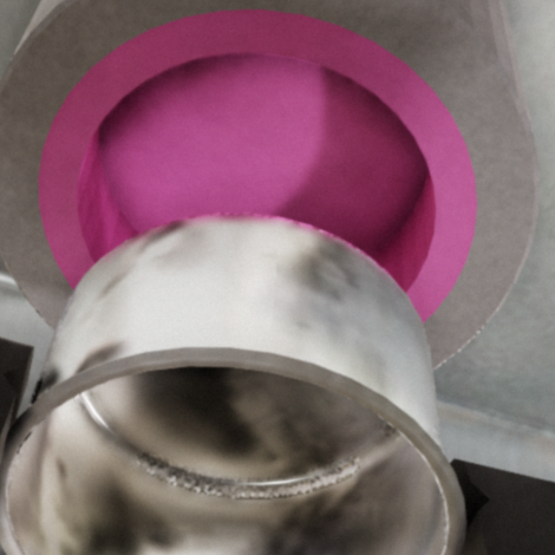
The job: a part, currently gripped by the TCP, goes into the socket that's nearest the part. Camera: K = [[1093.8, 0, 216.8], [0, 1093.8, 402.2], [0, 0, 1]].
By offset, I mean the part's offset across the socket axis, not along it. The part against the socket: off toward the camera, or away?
away
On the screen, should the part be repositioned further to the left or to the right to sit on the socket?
It should be repositioned further to the left.
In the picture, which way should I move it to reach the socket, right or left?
left
